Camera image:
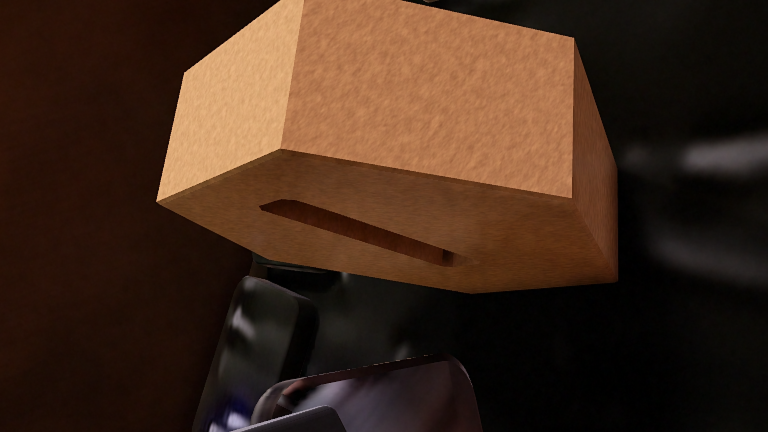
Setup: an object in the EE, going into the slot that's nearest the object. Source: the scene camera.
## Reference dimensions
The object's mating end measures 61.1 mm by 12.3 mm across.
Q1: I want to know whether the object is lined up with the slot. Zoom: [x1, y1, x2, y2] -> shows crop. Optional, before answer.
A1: [180, 32, 580, 432]
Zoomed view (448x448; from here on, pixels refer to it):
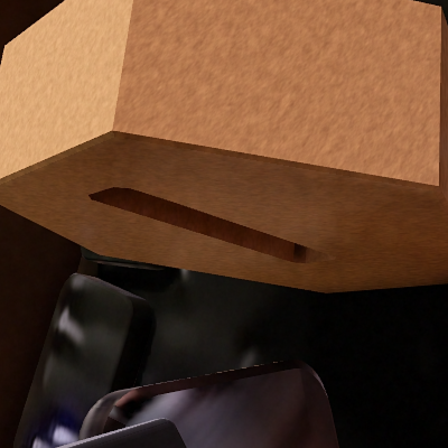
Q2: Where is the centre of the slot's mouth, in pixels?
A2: (224, 230)
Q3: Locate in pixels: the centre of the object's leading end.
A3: (209, 373)
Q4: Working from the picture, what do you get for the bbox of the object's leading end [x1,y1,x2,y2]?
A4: [101, 356, 300, 393]
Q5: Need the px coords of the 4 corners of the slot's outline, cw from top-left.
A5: (82, 196), (121, 184), (341, 258), (298, 264)
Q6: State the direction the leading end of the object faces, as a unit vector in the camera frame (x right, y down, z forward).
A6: [-0.18, -0.96, 0.22]
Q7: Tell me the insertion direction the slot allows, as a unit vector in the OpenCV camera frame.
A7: [0.10, -0.95, 0.29]
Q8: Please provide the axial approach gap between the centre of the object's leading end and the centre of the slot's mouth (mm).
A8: 30.5 mm
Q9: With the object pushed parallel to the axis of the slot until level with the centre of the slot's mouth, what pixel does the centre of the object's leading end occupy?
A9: (224, 231)
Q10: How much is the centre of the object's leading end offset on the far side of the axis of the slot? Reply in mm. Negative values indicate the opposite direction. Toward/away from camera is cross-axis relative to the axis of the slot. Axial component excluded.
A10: 0.5
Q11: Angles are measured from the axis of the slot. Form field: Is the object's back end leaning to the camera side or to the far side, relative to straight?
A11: The back end leans 3° to the far side.
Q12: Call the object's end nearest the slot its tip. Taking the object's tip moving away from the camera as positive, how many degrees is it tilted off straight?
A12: -3°
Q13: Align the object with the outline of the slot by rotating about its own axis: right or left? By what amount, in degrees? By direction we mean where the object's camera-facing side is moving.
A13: Left, 1°
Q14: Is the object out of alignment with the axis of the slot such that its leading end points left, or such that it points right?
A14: Left
